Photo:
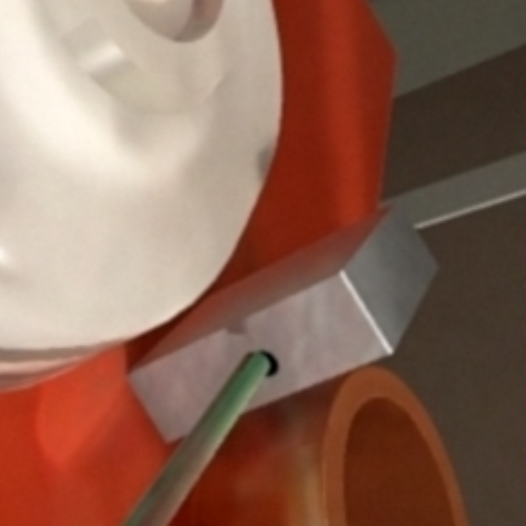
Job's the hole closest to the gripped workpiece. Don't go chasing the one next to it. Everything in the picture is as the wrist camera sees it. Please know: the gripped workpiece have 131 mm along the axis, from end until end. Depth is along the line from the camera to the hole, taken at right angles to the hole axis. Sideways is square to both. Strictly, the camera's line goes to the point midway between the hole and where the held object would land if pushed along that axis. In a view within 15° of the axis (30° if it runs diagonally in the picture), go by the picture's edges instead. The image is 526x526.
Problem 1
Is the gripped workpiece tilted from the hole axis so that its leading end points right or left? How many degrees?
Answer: Left, 3°
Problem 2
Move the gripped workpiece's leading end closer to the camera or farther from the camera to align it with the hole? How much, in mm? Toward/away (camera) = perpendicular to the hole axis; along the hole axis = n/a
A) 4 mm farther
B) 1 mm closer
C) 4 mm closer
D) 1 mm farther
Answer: A
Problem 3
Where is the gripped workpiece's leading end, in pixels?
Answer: (256, 362)
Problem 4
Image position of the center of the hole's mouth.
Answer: (265, 363)
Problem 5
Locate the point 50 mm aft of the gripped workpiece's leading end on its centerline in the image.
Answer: (165, 495)
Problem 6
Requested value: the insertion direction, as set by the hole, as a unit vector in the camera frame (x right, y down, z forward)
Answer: [0.44, -0.28, 0.86]
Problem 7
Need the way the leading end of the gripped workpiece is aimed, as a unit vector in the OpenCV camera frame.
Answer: [0.40, -0.33, 0.85]
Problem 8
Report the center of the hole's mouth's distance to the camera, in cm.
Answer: 22.2 cm
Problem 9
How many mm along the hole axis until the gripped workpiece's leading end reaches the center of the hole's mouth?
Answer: 7 mm
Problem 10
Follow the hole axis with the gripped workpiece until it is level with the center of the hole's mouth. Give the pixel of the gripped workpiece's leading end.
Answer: (267, 349)
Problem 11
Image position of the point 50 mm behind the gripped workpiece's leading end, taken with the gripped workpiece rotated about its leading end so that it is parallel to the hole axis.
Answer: (157, 482)
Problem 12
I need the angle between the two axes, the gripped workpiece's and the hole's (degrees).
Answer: 3°
